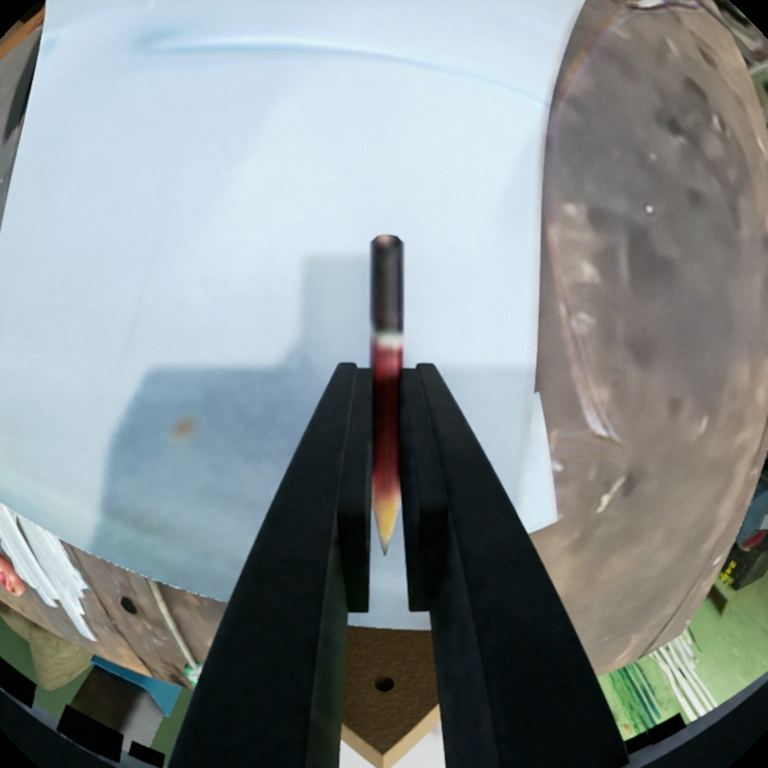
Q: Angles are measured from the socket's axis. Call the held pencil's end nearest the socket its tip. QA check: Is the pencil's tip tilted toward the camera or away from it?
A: The tip is tilted 6° toward the camera.
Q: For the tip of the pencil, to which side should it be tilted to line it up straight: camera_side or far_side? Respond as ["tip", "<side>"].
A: ["tip", "far_side"]
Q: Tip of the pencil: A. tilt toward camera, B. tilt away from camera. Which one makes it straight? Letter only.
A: B
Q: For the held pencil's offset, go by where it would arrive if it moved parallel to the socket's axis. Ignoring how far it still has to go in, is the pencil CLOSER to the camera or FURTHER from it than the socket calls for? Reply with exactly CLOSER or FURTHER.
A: FURTHER
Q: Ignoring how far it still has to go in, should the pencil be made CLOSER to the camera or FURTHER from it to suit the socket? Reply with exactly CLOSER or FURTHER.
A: CLOSER
